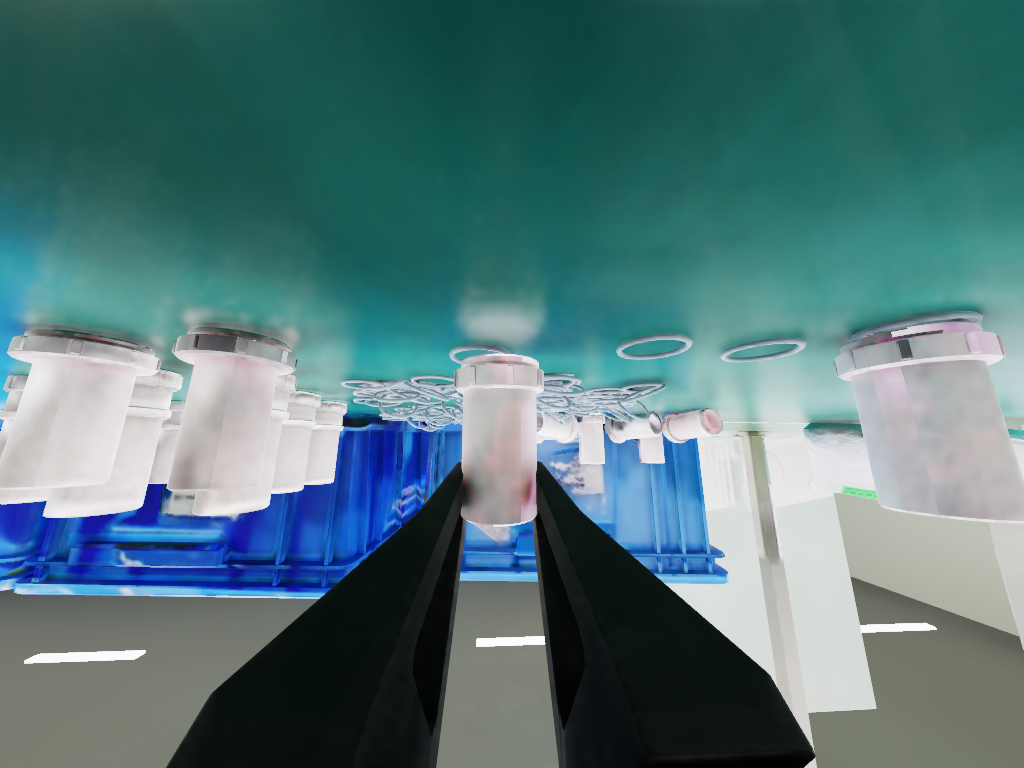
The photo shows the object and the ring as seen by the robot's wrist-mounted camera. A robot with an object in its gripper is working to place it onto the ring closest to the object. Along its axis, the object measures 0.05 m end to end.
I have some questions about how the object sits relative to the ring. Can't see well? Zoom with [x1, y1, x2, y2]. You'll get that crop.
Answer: [360, 250, 690, 580]
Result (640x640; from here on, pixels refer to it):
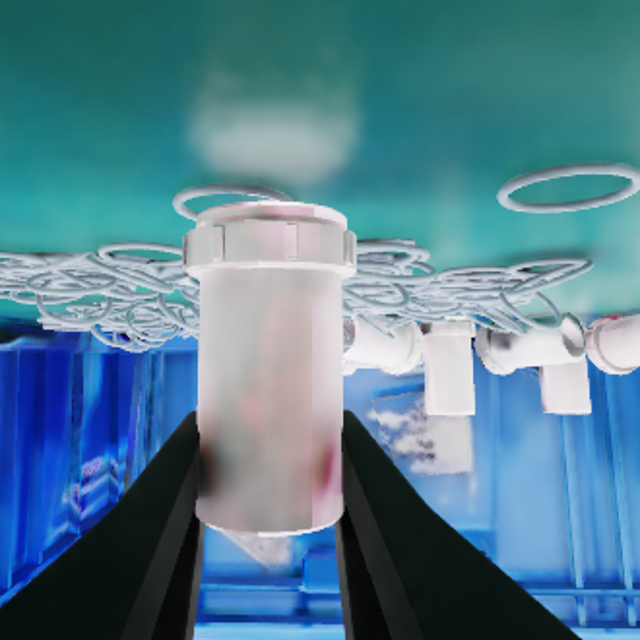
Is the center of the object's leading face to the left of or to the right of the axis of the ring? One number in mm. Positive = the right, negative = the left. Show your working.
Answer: Leading end at (271, 217), ring at (234, 210)
Gap along the axis ≈ 4.6 mm
Pushed straight on, it lands at (272, 192)
Its miss has a component of 37.8 px to the right
Scale that way ≈ 5.3 px/mm
Offset = 37.8 / 5.3 = 7.1 mm
Answer: 7.1
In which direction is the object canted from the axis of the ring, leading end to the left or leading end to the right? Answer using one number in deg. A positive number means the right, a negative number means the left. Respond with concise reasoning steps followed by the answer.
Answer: Leading end at (271, 217)
50 mm back along its center line: (269, 510)
If it were straight, that would be at (268, 516)
The difference has a component of 2.4 px to the right
At about 6.09 px/mm, that's 2.4 / 6.09 = 0.4 mm
Its rear end leans asin(0.4 / 50) = 0° that way
Answer: 0
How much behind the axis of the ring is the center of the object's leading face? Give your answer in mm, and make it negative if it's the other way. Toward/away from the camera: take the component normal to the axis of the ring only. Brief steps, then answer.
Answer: Leading end at (271, 217), ring at (234, 210)
Gap along the axis ≈ 4.6 mm
Pushed straight on, it lands at (272, 192)
Its miss has a component of 18.6 px toward the viewer
Scale that way ≈ 1.58 px/mm
Offset = 18.6 / 1.58 = 11.8 mm
Answer: -11.8
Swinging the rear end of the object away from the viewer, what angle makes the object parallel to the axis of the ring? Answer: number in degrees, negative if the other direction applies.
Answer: -4
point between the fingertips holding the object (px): (270, 436)
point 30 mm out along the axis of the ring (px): (230, 363)
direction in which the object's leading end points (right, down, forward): [0.00, -0.99, 0.13]
